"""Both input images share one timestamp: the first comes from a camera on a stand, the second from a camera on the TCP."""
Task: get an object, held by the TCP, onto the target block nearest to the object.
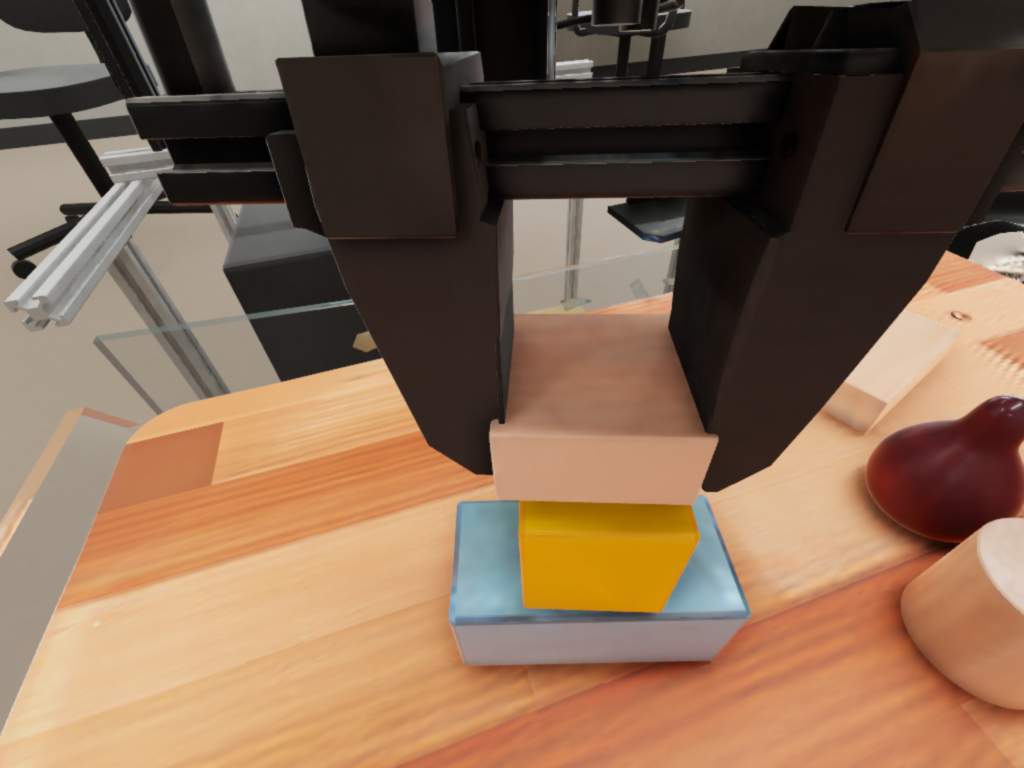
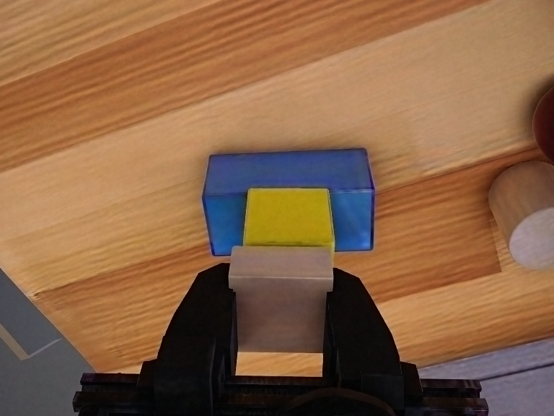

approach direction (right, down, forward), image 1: [0.04, 0.73, 0.68]
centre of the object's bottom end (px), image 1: (587, 431)
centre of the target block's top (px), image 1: (599, 459)
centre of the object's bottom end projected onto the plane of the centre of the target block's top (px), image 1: (585, 449)
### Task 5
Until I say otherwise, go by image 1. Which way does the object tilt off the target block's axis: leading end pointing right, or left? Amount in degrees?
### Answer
1 deg right
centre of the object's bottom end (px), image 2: (281, 284)
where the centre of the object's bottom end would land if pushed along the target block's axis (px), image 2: (281, 273)
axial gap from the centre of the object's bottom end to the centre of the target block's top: 5.1 mm
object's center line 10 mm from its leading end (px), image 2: (280, 306)
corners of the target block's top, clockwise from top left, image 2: (242, 241), (335, 242), (331, 311), (245, 310)
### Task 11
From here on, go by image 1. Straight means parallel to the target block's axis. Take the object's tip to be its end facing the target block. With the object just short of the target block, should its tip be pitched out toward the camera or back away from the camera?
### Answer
Back away from the camera
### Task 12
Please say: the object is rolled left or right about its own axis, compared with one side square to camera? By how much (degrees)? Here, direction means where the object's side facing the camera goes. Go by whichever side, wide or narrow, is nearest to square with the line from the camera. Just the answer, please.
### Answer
8 deg right
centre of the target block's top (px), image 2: (288, 278)
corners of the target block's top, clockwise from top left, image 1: (522, 400), (665, 401), (704, 539), (516, 535)
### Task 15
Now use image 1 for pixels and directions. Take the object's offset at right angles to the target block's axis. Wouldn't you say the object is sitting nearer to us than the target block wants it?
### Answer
No
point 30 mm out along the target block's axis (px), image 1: (621, 318)
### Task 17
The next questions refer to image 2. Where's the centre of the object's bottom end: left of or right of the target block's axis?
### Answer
left
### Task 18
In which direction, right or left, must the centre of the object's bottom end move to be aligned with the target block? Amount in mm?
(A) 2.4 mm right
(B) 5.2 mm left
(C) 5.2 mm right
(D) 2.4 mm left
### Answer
A
